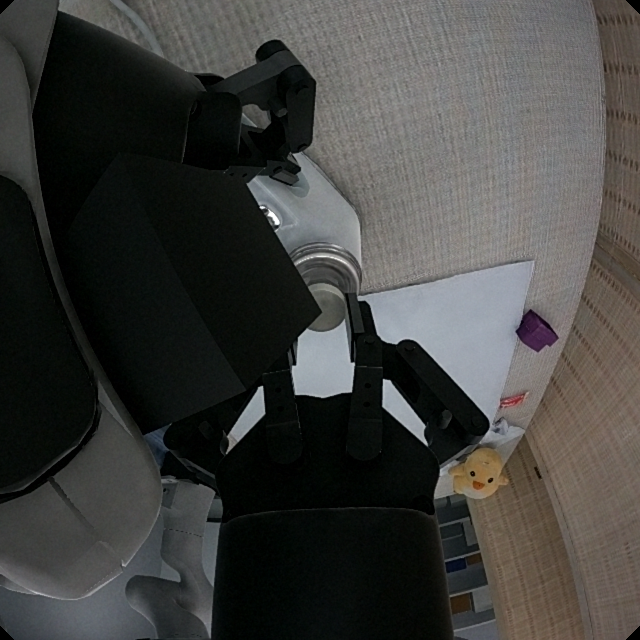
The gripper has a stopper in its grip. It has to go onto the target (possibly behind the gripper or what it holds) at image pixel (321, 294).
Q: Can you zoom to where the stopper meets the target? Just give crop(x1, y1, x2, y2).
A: crop(280, 250, 380, 350)
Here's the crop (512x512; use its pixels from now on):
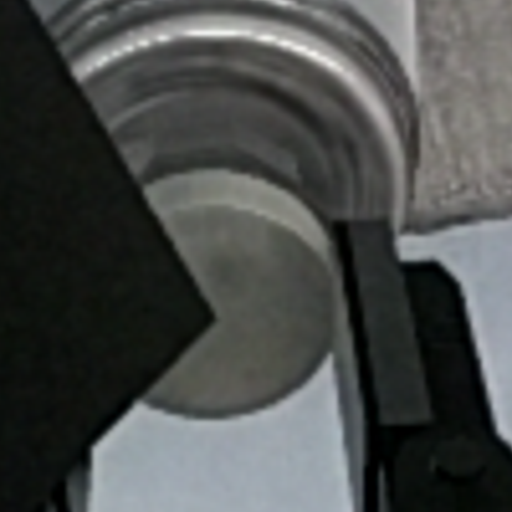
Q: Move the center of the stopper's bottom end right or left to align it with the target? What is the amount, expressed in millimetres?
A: right, 0.3 mm
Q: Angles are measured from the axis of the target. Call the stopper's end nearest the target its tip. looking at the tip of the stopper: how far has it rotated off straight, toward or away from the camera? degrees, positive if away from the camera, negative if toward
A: +6°
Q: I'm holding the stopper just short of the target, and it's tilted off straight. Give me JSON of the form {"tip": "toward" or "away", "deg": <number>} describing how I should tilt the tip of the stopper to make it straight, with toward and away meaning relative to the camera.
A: {"tip": "toward", "deg": 6}
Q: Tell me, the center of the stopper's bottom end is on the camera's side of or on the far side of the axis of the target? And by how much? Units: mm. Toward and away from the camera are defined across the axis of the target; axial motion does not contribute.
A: far side, 3.9 mm
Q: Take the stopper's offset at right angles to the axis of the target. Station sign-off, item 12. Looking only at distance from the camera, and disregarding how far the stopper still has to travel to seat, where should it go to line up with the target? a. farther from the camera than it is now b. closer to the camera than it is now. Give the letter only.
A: b
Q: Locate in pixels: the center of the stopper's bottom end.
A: (210, 281)
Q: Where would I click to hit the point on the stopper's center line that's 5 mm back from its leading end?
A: (210, 303)
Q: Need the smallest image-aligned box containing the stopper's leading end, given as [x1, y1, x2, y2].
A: [85, 170, 334, 383]
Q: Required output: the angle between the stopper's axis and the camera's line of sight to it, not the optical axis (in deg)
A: 32 degrees
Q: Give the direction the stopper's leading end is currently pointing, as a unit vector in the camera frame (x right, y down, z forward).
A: [-0.01, -0.57, 0.82]
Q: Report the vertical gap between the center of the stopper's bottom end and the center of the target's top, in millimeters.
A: 5.5 mm
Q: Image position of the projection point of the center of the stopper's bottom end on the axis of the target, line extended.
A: (211, 255)
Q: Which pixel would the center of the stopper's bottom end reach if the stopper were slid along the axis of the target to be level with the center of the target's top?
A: (208, 254)
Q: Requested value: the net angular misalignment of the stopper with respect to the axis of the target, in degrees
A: 6 degrees
